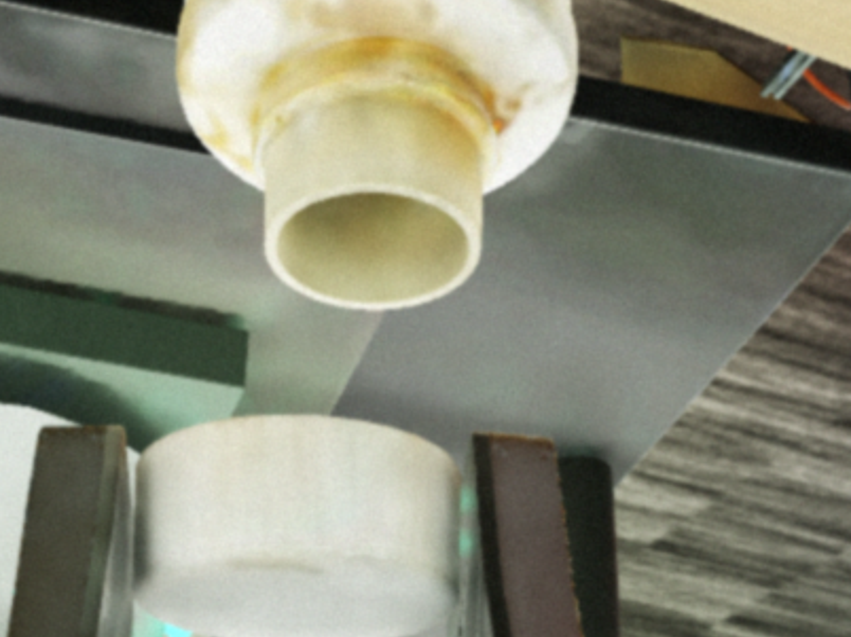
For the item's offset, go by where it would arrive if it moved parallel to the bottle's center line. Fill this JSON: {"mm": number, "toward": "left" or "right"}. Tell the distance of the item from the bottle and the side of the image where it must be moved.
{"mm": 6.2, "toward": "right"}
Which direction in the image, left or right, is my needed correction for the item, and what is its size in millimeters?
Right, 6.2 mm
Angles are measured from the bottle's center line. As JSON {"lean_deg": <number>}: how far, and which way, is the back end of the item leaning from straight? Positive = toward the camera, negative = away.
{"lean_deg": -8}
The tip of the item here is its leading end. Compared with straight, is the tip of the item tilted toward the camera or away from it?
The tip is tilted 8° toward the camera.
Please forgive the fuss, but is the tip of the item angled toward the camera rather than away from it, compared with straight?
Yes
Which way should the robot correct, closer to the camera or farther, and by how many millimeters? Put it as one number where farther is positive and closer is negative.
+9.6 mm
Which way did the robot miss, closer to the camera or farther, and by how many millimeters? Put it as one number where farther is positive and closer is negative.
-9.6 mm
